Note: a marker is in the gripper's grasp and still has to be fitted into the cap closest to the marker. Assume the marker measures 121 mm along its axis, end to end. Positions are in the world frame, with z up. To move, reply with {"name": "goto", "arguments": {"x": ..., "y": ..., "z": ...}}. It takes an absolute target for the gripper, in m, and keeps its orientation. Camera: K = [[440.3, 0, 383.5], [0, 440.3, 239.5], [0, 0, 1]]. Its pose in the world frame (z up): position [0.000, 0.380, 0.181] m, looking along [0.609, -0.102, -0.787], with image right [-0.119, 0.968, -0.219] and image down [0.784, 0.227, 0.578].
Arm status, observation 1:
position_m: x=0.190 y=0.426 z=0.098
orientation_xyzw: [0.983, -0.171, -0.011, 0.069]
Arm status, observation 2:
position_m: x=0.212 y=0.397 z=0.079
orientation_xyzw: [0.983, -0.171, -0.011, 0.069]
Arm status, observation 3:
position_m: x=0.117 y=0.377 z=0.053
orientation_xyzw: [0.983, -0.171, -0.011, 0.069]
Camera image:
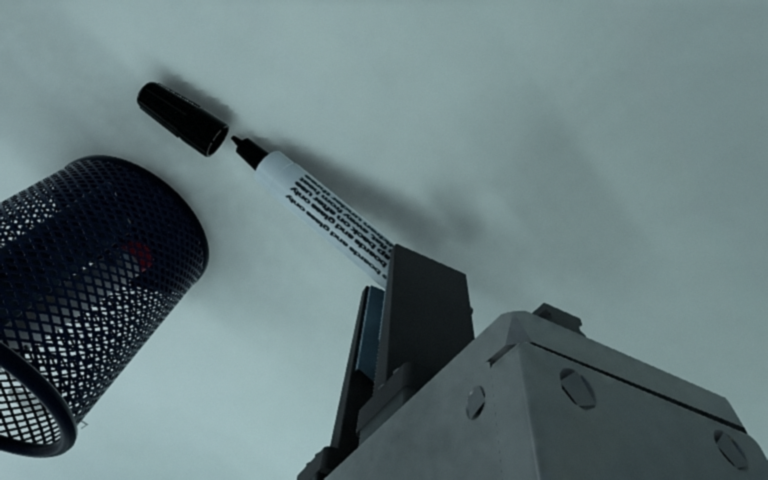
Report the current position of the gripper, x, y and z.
x=0.117 y=0.377 z=0.053
